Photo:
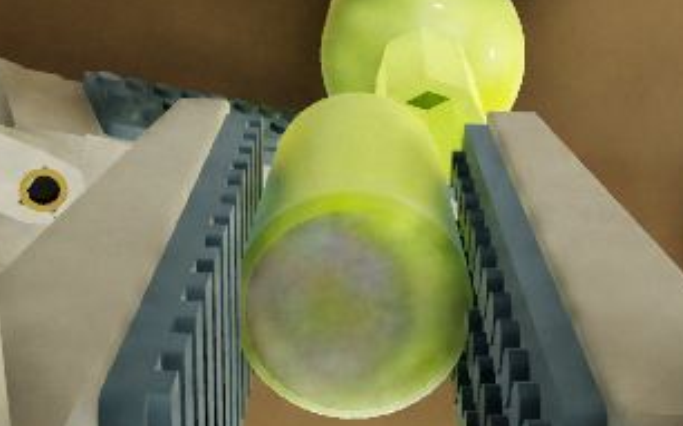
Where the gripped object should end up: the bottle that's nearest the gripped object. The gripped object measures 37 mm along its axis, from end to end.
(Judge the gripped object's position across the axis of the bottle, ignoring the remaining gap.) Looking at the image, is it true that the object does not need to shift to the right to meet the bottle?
No
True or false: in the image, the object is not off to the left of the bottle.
False
